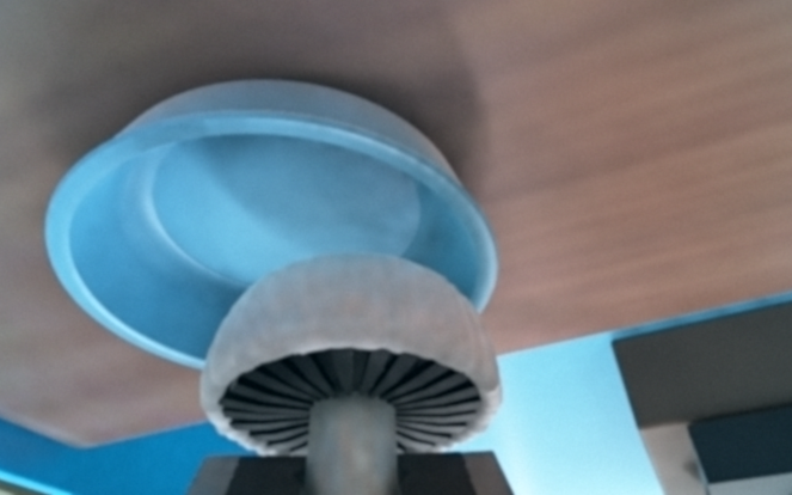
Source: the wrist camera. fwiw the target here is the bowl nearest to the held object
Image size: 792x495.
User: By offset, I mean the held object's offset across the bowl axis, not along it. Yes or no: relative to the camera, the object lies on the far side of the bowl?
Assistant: Yes
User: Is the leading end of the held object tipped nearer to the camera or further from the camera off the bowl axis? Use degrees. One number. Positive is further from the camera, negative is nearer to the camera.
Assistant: 1
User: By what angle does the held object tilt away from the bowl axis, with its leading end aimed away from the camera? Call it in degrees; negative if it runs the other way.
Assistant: 1
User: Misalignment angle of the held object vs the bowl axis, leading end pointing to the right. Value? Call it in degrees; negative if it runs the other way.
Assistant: 0
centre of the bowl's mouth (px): [280, 287]
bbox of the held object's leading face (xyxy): [250, 245, 456, 359]
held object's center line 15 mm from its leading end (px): [353, 391]
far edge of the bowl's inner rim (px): [281, 375]
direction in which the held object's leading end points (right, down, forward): [-0.02, -0.73, 0.68]
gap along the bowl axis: 0.0012 m
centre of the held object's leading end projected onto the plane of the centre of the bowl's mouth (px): [354, 304]
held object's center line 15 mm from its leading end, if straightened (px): [352, 392]
